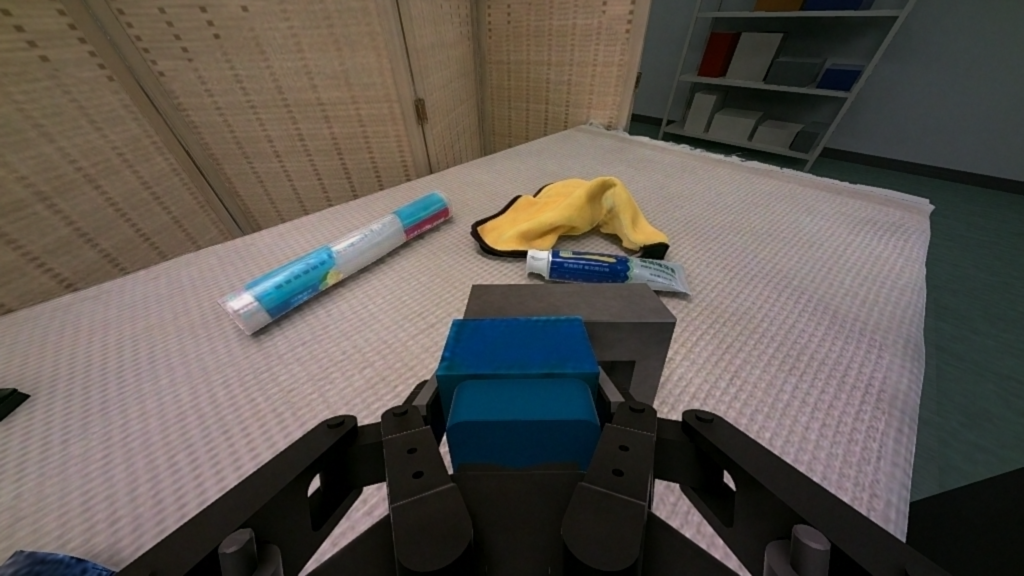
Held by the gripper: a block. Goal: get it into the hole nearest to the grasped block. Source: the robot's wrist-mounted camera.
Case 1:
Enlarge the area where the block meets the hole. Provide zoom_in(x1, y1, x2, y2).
zoom_in(280, 116, 740, 576)
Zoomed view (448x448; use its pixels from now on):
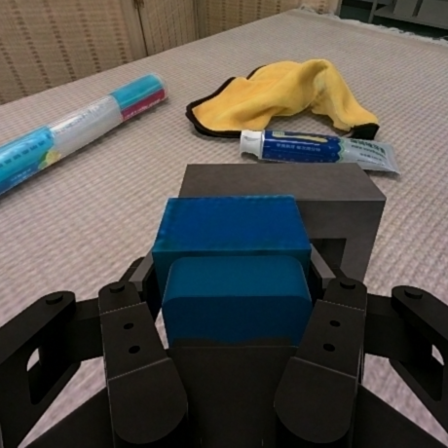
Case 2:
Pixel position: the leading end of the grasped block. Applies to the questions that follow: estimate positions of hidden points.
[231, 244]
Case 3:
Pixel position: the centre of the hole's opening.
[284, 280]
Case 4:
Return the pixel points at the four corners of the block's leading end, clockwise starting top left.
[168, 197], [293, 194], [285, 284], [181, 286]
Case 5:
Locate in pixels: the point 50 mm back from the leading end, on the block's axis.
[233, 331]
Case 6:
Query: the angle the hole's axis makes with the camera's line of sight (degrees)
49 degrees
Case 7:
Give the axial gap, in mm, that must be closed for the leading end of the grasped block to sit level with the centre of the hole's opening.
4.1 mm
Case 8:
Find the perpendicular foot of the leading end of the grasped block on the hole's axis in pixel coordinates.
[285, 285]
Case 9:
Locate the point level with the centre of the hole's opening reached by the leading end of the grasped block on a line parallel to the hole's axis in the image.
[231, 239]
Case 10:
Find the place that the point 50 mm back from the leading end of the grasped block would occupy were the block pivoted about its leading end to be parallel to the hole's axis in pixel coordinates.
[233, 330]
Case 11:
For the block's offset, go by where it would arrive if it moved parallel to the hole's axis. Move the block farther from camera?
Yes
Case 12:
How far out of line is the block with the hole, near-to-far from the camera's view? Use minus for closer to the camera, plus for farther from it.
-36.0 mm
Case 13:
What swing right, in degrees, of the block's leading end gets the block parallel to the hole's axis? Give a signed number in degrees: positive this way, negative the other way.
0
